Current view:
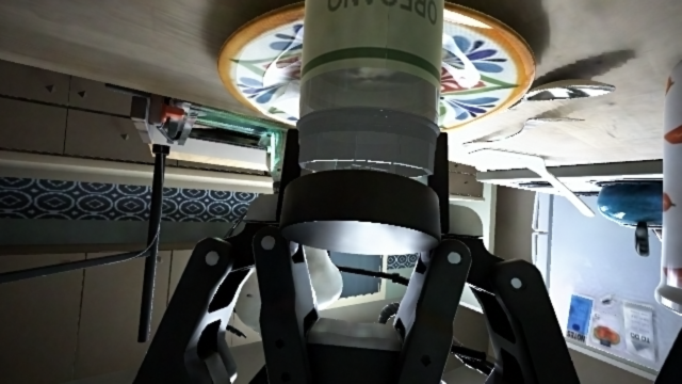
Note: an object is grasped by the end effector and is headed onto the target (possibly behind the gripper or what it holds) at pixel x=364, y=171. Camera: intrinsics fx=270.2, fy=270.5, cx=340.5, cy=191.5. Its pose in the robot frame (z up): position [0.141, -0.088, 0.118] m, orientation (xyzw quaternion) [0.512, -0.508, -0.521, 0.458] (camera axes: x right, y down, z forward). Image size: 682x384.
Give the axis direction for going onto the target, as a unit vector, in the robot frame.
[0.00, 0.00, -1.00]
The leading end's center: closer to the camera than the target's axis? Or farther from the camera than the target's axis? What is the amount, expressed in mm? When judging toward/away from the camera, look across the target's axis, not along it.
Hard to tell from this view: probably between 3.0 mm closer and 10.0 mm farther. I'd look again from closer, or from another side.
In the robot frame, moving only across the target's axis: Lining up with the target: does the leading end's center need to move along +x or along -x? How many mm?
Can't tell exactly from this view: probably between 7.0 mm -x and 6.0 mm +x. I'd look again from closer, or from another side.
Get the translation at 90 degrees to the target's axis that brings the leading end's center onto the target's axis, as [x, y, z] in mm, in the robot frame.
[0.5, -0.7, 0.0]
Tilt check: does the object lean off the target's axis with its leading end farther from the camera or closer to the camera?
farther
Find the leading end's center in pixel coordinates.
(359, 201)
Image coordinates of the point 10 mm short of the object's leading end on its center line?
(358, 230)
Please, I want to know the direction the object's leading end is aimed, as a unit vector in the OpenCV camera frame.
[0.09, -0.92, 0.37]
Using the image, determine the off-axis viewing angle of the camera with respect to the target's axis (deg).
83
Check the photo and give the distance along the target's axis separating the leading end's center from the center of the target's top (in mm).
10.5
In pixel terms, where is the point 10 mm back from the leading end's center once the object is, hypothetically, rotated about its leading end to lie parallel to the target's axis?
(357, 231)
